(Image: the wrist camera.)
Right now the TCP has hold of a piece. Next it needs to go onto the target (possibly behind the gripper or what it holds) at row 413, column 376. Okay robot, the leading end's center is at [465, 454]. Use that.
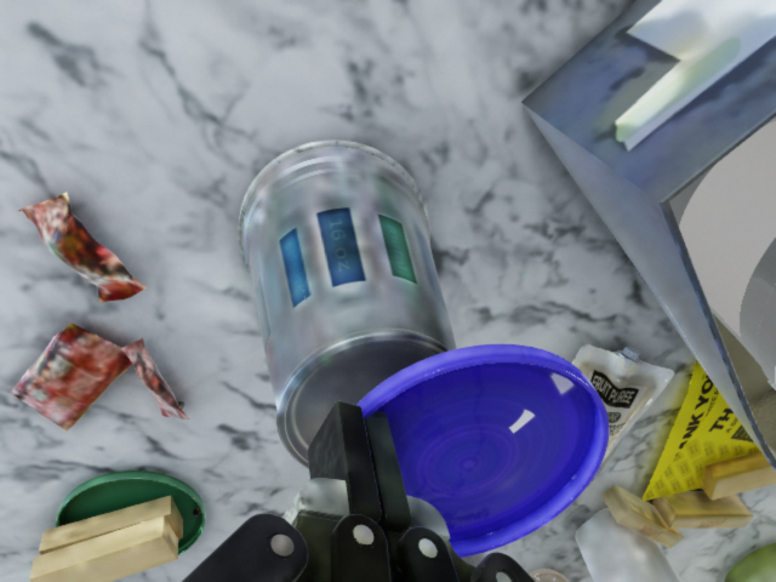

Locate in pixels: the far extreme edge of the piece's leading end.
[486, 534]
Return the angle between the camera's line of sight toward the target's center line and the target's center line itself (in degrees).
45
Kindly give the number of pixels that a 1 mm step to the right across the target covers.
3.0
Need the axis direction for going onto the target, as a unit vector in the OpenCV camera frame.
[-0.20, -0.53, 0.82]
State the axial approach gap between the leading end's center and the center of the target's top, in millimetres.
23
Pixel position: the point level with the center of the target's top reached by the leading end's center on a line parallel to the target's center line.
[445, 403]
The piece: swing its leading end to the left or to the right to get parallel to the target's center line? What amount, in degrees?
1° left
